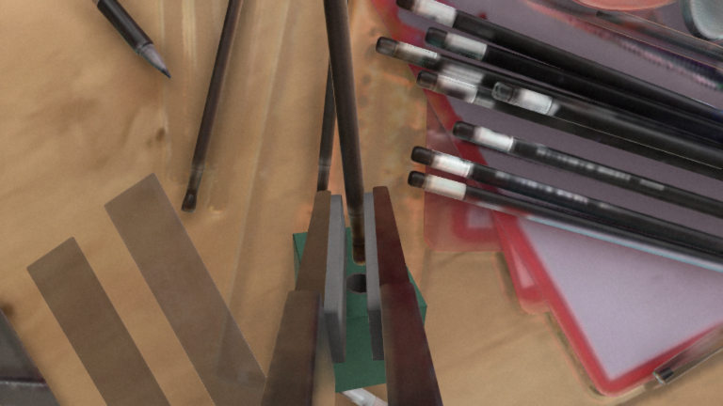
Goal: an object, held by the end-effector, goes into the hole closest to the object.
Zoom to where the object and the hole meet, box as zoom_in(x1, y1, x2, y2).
zoom_in(280, 210, 430, 360)
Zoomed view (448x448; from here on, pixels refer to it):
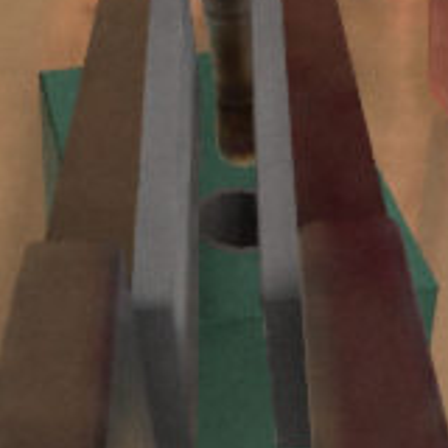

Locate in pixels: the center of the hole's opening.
(240, 219)

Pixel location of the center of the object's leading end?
(244, 148)

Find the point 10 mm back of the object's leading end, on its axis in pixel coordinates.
(237, 75)

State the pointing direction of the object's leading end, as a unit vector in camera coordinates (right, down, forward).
[0.08, 0.83, 0.55]

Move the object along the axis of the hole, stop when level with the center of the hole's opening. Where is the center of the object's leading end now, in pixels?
(241, 228)

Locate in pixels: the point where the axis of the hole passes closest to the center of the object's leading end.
(244, 139)

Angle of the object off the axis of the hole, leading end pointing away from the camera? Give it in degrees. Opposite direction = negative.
+2

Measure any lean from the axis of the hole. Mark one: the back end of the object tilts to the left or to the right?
left

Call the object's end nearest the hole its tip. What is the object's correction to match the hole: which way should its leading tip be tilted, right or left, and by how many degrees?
Left, 6 degrees

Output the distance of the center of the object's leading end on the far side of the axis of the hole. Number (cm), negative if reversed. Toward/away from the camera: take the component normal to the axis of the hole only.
-0.15

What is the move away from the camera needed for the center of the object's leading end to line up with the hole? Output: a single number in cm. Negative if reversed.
+0.15
